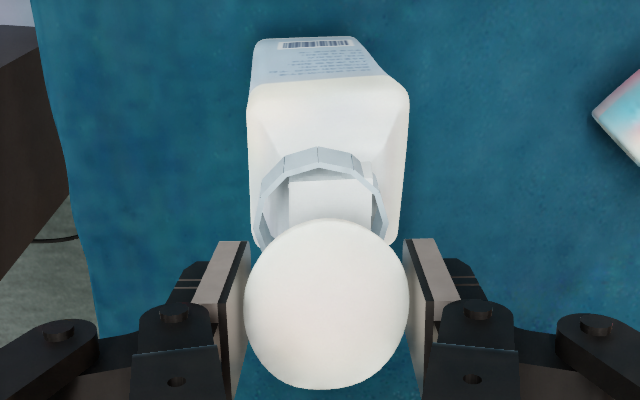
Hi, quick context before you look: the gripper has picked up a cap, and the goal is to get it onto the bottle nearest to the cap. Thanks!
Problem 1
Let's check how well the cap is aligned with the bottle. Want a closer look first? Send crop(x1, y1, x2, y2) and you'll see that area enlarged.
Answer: crop(140, 50, 490, 400)
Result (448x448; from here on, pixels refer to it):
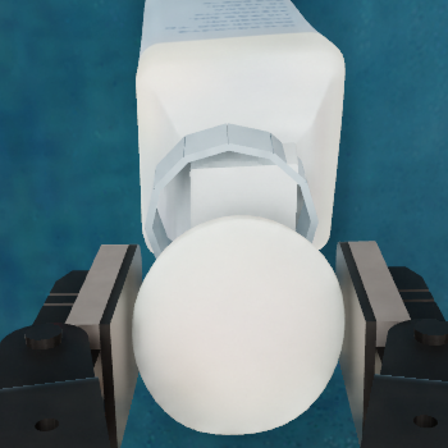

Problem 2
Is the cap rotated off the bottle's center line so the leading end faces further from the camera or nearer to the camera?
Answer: further

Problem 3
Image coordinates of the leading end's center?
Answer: [237, 317]

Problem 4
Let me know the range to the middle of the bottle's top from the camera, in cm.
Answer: 16.5 cm

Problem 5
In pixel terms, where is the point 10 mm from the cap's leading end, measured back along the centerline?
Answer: [238, 327]

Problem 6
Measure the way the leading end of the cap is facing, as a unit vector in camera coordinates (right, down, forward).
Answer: [0.00, -0.03, 1.00]

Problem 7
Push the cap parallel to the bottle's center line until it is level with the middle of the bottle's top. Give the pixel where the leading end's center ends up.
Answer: [236, 288]

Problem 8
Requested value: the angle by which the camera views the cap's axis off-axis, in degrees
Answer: 10°

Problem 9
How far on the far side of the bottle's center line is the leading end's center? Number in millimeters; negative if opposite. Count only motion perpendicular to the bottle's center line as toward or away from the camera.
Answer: 14

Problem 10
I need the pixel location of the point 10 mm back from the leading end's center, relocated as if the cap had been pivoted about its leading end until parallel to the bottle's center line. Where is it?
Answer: [239, 348]

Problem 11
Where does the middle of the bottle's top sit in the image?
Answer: [232, 223]
